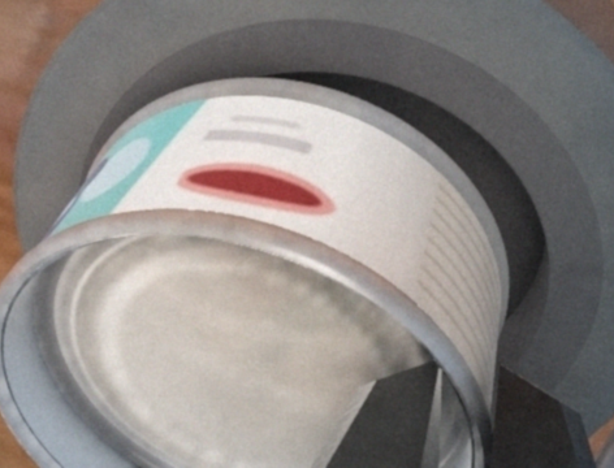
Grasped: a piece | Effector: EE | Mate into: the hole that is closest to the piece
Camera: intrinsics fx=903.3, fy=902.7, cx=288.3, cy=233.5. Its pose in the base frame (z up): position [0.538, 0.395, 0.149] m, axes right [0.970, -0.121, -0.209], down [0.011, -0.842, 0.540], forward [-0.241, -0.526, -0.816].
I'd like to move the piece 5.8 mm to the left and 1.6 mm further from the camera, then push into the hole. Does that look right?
Not yet. That move goes the wrong way. Tilt the piece's back end 5° nearer to the camera, pivoting on its leading end. Move the piece 5.8 mm to the right and 1.6 mm further from the camera. Then push it straight in.
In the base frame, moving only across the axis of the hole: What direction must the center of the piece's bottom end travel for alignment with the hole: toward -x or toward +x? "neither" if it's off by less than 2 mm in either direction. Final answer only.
+x
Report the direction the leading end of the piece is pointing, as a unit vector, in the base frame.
[0.05, 0.08, -1.00]
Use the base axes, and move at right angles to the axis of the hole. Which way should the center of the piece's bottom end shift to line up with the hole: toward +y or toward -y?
-y
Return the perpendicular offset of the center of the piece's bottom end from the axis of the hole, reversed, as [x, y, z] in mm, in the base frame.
[4.8, -3.6, 0.0]
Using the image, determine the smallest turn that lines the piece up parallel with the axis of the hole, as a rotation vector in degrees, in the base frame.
[-5, 3, 0]
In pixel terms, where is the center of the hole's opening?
(325, 273)
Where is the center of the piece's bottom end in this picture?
(288, 267)
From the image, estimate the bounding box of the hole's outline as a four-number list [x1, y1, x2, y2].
[120, 72, 549, 430]
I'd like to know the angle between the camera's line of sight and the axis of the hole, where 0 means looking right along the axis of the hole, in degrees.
37°
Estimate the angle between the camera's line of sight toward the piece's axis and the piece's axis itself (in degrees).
43°
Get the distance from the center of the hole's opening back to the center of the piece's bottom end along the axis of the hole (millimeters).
3.8 mm
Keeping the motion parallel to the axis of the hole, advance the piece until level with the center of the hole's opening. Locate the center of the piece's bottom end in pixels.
(293, 253)
